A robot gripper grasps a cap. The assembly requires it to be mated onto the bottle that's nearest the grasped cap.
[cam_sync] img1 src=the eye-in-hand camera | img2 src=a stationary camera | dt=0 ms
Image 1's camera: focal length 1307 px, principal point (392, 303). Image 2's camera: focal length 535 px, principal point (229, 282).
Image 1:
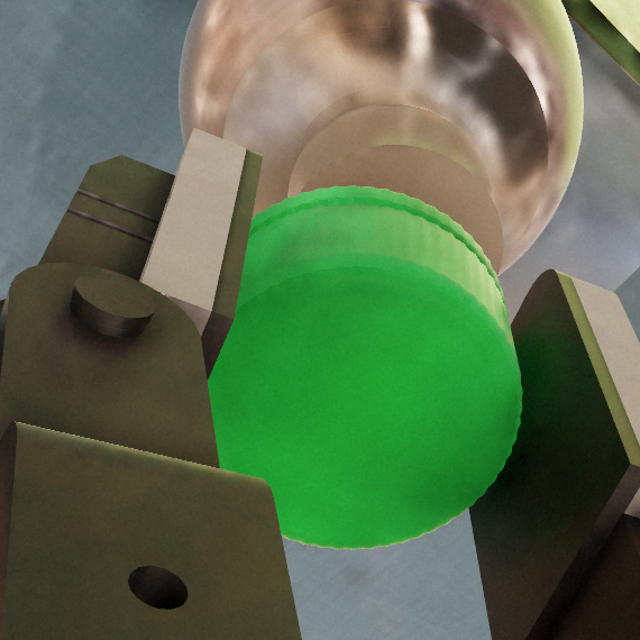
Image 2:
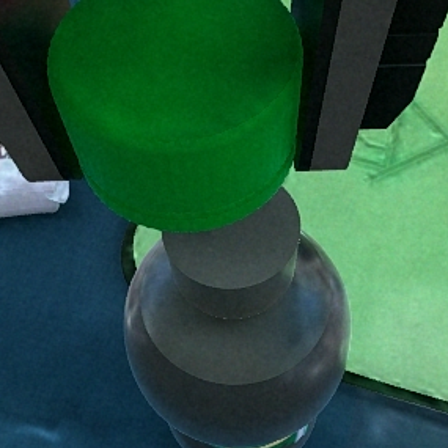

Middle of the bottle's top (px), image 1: (393, 249)
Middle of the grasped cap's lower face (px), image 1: (351, 327)
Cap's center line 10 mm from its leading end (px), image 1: (353, 376)
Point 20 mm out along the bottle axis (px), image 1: (400, 328)
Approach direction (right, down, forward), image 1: [-0.03, -0.44, 0.90]
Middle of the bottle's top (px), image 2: (230, 224)
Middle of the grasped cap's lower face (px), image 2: (188, 143)
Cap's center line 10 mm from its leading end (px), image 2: (180, 90)
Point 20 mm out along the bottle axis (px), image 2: (226, 155)
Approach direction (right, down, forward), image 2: [0.03, 0.41, 0.91]
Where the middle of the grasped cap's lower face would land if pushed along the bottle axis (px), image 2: (201, 226)
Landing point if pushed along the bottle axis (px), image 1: (350, 234)
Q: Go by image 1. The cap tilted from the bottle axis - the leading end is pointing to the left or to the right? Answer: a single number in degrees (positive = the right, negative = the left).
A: -1
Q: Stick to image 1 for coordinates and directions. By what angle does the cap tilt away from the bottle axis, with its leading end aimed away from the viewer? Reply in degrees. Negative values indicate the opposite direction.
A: 1
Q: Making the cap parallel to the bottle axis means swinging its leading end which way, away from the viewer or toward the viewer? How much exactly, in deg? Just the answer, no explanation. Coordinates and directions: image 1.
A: 1° toward
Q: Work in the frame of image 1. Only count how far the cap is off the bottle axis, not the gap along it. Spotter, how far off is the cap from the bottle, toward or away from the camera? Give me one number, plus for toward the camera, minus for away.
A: +2.1 mm
